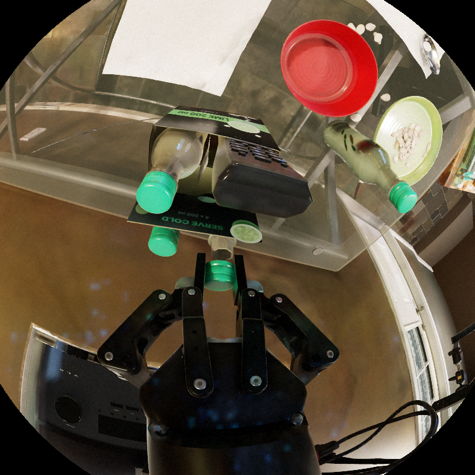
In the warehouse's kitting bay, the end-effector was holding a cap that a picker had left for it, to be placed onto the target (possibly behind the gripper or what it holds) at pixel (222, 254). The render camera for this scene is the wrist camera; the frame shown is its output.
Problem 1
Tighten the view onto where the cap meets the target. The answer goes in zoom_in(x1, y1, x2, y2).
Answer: zoom_in(190, 220, 290, 320)
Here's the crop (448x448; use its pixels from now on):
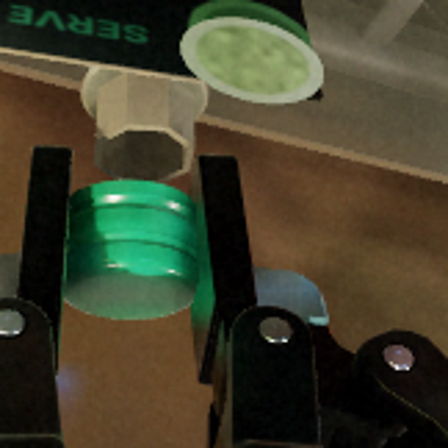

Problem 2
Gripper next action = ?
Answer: Swing the cap's back end 5 deg toward the camera, pivoting on its leading end. Move the cap 2 mm right and 1 mm away from the camera. Then push it straight on.

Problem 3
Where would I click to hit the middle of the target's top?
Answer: (143, 156)

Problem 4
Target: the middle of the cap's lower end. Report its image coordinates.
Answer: (130, 212)

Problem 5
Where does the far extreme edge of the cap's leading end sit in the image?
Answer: (130, 242)

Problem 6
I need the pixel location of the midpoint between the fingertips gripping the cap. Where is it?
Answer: (129, 193)

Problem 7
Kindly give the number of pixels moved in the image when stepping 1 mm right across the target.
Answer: 5.2

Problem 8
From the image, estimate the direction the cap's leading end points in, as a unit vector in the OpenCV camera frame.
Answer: [-0.04, -0.80, 0.59]

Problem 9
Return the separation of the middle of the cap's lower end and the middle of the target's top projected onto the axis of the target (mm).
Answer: 14 mm

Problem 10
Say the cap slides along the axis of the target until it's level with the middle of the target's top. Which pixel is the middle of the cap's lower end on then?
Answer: (131, 152)
